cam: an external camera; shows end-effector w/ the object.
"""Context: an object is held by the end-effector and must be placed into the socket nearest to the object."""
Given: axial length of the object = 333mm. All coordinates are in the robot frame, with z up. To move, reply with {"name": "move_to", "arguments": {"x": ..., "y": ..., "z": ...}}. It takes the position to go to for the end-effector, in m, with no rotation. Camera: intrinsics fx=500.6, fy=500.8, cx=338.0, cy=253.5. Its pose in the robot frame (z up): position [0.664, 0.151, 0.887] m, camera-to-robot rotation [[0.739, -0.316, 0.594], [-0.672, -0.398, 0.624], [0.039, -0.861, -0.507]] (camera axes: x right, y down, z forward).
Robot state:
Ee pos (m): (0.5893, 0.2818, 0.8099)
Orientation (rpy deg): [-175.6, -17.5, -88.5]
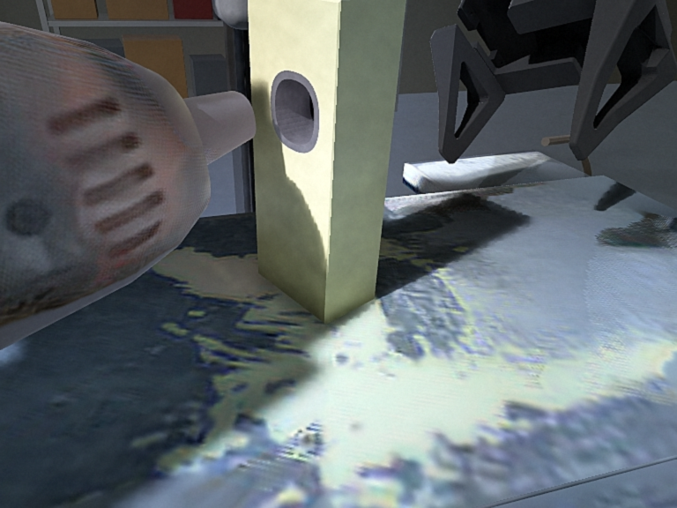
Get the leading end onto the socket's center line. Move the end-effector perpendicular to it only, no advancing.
{"name": "move_to", "arguments": {"x": 0.5893, "y": 0.2665, "z": 0.8125}}
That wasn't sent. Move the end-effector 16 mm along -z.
{"name": "move_to", "arguments": {"x": 0.5893, "y": 0.2818, "z": 0.7939}}
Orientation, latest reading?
[-175.6, -17.5, -88.5]
